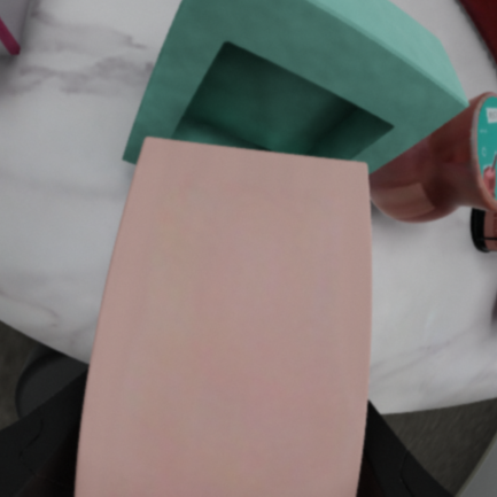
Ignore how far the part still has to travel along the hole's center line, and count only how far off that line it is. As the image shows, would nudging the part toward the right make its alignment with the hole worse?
No

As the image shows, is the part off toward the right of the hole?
No

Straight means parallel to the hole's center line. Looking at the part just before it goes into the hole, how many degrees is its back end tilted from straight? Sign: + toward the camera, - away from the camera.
-3°

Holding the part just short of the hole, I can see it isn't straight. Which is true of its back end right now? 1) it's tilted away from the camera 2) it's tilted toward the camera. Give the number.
1

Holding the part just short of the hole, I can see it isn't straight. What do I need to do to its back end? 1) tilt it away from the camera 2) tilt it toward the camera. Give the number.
2

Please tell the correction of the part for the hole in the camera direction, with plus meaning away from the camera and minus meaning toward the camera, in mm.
-8 mm

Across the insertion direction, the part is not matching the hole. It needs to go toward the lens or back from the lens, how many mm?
Toward the lens, 8 mm.

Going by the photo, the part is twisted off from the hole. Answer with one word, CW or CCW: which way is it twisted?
CCW

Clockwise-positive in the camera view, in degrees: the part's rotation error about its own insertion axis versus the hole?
-24°

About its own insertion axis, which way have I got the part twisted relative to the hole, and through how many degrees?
Counterclockwise, through 24 degrees.
